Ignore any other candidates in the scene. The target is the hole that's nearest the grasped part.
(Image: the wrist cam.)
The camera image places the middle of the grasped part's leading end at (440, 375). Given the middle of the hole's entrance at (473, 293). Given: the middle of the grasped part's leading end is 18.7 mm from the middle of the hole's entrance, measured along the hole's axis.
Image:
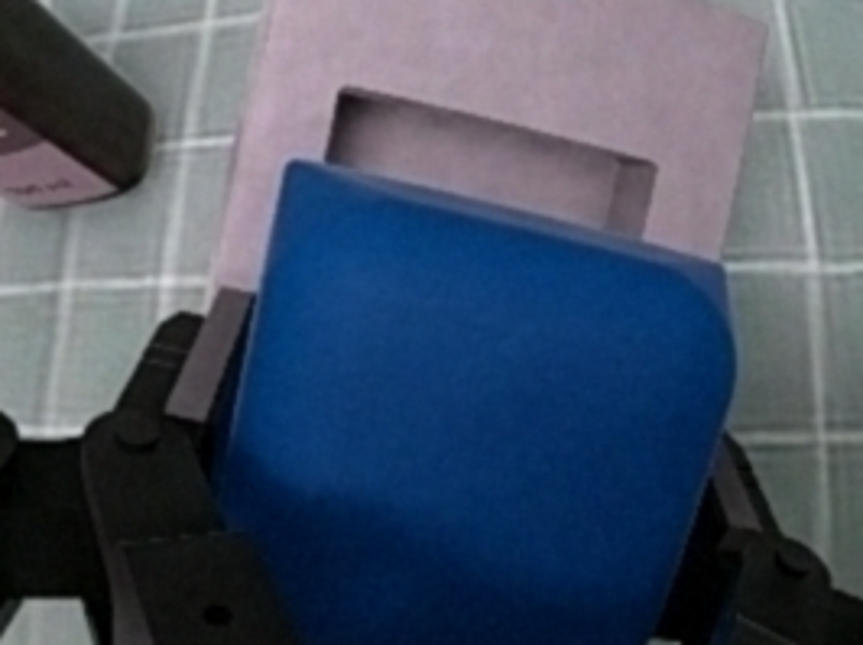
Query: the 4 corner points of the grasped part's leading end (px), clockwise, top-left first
(303, 158), (653, 243), (561, 566), (232, 502)
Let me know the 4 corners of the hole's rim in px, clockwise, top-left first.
(340, 83), (659, 163), (584, 474), (271, 437)
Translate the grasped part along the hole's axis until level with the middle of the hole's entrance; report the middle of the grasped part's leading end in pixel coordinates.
(413, 351)
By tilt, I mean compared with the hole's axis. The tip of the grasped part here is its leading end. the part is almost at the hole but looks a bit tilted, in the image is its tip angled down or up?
its tip is angled down.
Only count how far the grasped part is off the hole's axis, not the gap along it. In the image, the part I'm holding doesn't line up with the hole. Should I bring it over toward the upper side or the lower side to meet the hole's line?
upper
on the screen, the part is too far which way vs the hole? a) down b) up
a
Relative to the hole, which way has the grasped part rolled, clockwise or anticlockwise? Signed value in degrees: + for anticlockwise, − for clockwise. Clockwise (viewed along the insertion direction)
-1
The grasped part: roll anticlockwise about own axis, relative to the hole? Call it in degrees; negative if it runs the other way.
-1
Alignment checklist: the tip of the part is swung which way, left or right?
right
